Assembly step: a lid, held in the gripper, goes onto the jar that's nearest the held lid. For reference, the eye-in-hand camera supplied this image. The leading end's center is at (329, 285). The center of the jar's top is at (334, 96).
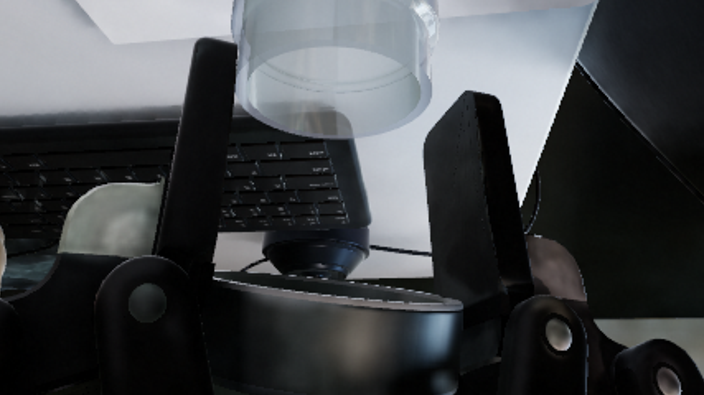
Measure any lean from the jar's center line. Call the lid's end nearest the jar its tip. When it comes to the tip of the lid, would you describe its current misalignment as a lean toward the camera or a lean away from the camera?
Toward
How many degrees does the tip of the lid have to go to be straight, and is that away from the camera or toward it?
16°, away from the camera
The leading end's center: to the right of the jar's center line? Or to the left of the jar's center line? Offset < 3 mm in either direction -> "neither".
neither
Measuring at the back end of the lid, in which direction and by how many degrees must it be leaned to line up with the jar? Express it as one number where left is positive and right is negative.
-6°
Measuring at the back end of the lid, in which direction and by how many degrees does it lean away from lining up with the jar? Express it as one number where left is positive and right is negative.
+6°
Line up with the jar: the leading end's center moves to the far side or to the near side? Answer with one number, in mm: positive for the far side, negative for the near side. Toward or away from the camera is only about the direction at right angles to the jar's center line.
0.7
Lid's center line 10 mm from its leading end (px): (321, 348)
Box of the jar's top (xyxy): [235, 39, 433, 139]
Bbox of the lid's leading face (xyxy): [192, 270, 463, 305]
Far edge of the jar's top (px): (333, 140)
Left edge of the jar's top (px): (234, 94)
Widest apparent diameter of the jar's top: 198 px
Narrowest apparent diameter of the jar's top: 100 px
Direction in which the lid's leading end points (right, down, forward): [0.11, -0.97, 0.21]
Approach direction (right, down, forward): [0.00, -0.88, 0.47]
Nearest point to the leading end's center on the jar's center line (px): (329, 286)
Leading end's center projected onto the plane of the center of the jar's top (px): (333, 95)
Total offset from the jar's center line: 0.7 mm
